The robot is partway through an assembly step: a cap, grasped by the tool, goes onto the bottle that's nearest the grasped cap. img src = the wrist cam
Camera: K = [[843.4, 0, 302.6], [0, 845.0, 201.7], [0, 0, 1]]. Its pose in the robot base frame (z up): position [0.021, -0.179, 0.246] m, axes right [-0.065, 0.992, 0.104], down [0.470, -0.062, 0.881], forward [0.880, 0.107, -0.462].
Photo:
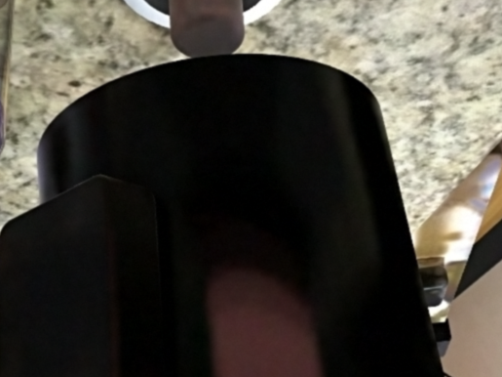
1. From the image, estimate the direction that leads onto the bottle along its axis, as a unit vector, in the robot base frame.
[0.00, 0.00, -1.00]

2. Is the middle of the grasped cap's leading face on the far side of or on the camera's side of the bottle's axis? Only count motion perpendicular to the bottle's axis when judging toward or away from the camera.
far side

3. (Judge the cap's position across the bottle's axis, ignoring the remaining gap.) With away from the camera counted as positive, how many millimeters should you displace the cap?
-1.8 mm

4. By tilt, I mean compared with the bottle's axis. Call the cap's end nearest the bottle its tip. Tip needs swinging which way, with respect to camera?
Away from the camera.

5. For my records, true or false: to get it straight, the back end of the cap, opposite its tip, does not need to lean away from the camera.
True

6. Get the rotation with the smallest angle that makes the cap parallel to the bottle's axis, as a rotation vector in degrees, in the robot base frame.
[4, -4, 0]

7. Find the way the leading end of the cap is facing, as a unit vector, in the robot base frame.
[-0.08, -0.07, -0.99]
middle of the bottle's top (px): [208, 40]
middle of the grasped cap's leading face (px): [214, 149]
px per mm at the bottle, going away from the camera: 4.0
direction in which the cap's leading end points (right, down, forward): [-0.17, -0.91, 0.39]
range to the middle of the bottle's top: 13.9 cm
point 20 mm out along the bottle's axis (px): [215, 147]
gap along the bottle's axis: 19.3 mm
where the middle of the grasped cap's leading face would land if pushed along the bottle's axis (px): [208, 47]
